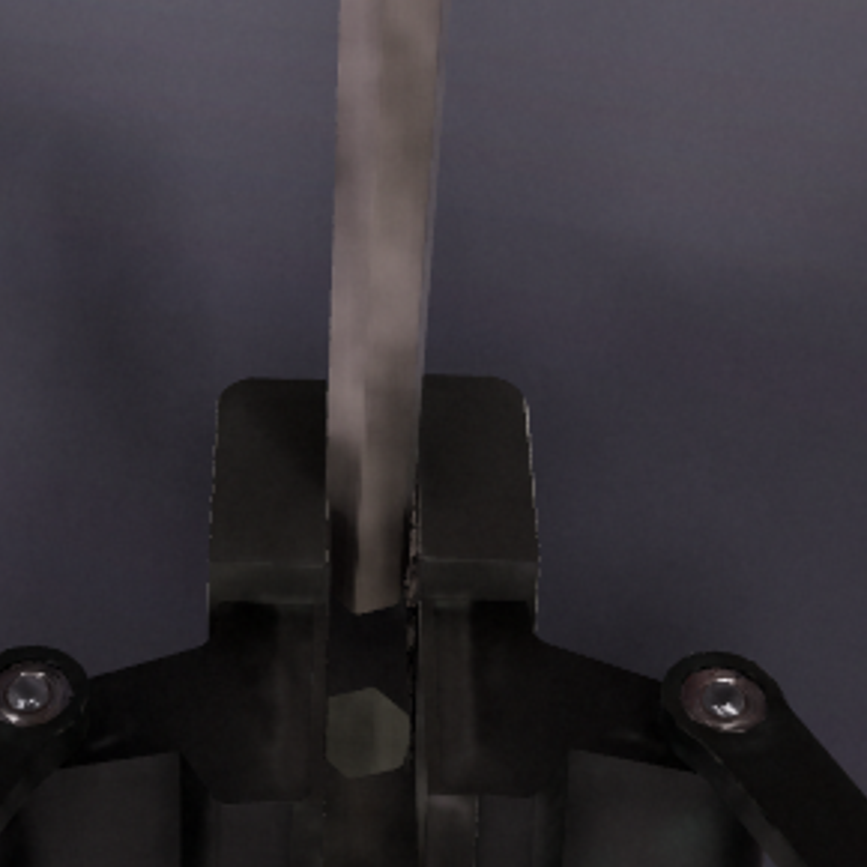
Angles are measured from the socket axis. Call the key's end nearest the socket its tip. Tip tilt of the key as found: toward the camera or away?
As found, the tip is tilted 14° away from the camera.
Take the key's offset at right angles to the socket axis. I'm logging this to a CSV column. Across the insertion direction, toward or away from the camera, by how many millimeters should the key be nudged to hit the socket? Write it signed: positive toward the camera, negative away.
5.3
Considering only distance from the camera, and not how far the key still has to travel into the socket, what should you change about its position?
Move it closer to the camera
